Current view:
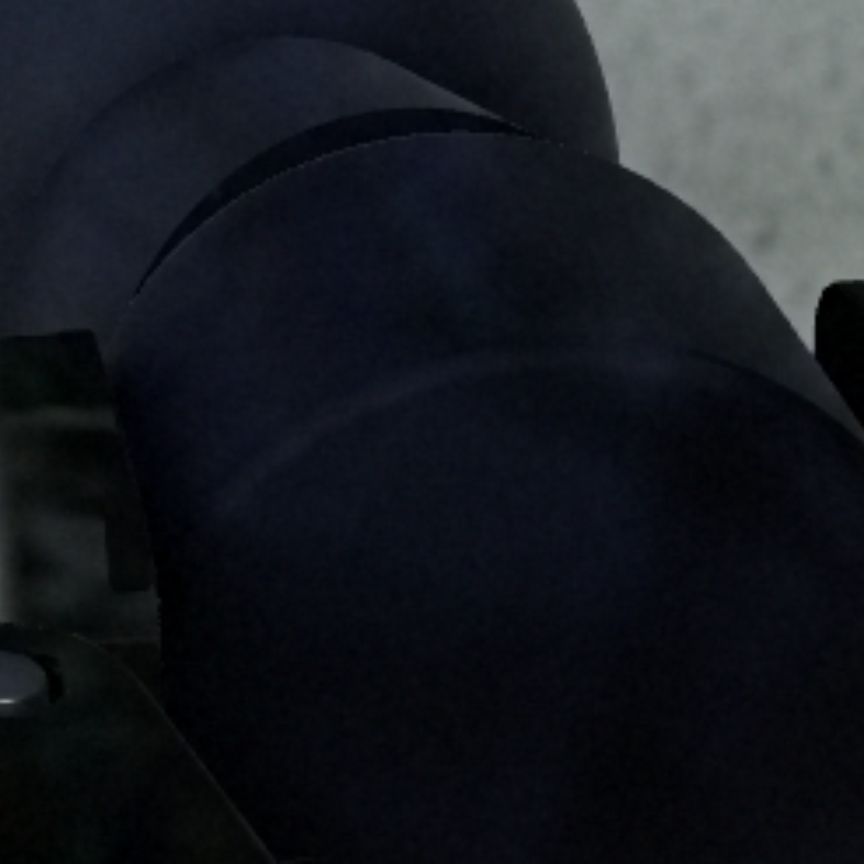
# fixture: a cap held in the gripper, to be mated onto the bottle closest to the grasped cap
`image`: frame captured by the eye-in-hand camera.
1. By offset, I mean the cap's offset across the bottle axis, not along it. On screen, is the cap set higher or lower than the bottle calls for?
lower
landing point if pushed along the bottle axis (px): (397, 429)
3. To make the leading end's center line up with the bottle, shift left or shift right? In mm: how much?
left, 0.4 mm
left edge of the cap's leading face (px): (74, 446)
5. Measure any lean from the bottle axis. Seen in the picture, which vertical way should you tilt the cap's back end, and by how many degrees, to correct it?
Up, 9°
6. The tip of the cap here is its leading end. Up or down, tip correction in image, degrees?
Down 9°
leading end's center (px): (435, 459)
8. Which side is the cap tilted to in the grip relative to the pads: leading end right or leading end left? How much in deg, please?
0°
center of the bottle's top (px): (393, 401)
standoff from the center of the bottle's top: 5.5 mm
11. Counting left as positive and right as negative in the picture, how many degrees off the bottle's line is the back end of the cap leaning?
12°
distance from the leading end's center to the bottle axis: 1.8 mm
